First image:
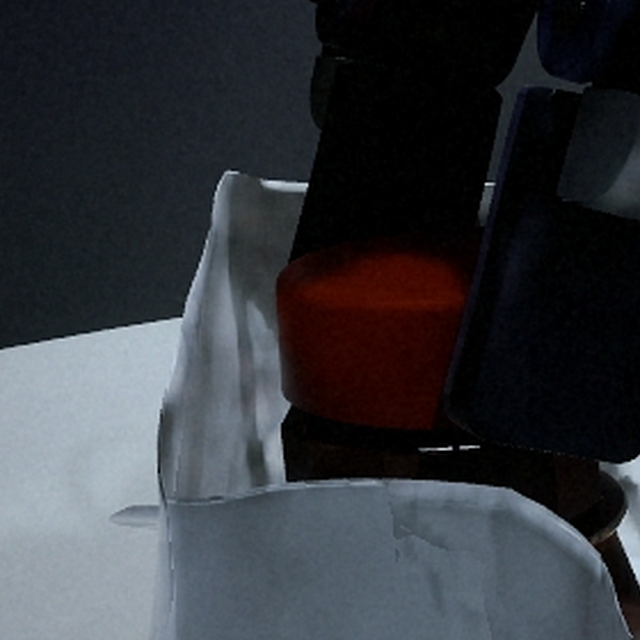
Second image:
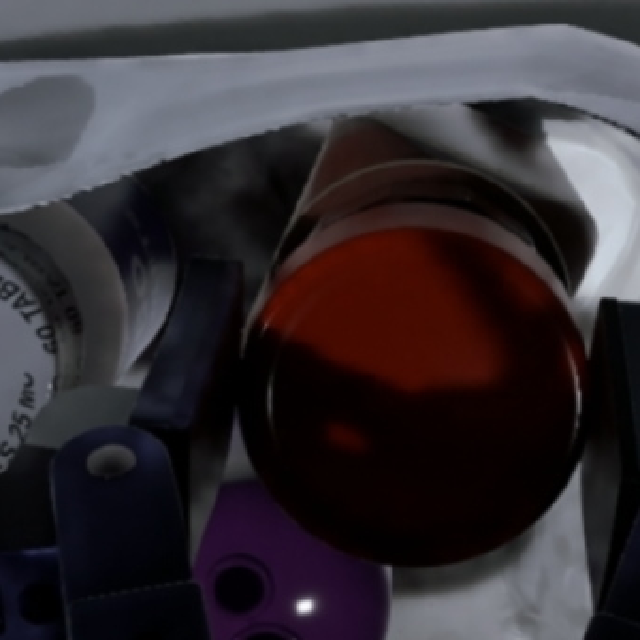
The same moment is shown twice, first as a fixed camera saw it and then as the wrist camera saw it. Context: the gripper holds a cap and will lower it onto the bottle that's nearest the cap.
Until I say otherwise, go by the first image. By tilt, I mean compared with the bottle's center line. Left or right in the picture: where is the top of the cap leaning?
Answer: Right
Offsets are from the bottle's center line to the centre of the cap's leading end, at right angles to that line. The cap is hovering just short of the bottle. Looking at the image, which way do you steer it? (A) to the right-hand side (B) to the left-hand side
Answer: B
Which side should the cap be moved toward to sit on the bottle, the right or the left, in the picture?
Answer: left
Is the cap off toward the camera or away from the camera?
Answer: away from the camera
